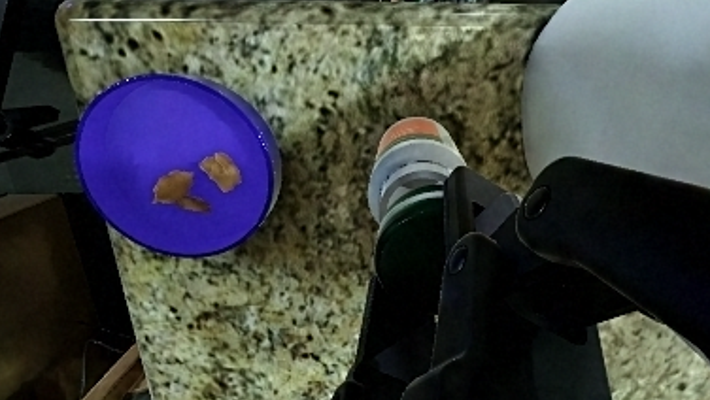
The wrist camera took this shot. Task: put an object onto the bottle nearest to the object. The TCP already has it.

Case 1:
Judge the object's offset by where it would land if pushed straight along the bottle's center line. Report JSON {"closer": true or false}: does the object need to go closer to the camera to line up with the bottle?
{"closer": false}

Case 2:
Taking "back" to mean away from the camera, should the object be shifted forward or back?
back

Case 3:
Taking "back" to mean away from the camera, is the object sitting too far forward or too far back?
too far forward

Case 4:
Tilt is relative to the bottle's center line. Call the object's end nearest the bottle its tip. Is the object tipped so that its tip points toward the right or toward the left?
Its tip points toward the right.

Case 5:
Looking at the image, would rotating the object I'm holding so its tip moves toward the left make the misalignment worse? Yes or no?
No

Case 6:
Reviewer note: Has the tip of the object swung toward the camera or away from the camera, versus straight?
The tip has swung 9.7° toward the camera.

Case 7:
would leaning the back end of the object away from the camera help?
no

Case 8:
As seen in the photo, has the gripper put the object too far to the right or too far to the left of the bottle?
It has put it too far to the right.

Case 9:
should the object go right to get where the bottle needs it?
no
